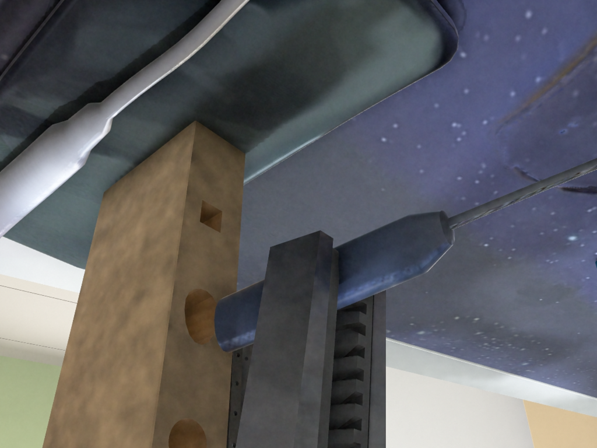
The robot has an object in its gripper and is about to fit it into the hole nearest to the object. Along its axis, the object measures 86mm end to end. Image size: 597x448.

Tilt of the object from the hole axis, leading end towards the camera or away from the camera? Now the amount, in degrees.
Away, 1°
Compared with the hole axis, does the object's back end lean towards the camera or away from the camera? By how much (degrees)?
Towards, 1°
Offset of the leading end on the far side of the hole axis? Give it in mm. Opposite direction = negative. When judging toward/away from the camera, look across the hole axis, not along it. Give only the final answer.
-4.8
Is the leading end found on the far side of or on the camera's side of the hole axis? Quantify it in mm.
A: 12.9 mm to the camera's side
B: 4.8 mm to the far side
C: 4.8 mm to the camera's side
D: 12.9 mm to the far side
C
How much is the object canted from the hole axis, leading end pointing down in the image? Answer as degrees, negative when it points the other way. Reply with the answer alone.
0
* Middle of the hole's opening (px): [201, 316]
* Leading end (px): [226, 325]
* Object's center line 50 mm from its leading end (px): [426, 242]
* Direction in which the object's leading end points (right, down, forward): [-0.73, 0.38, 0.56]
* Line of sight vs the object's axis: 45°
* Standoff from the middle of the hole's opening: 10.8 mm
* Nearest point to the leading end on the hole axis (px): [232, 301]
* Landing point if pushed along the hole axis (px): [194, 339]
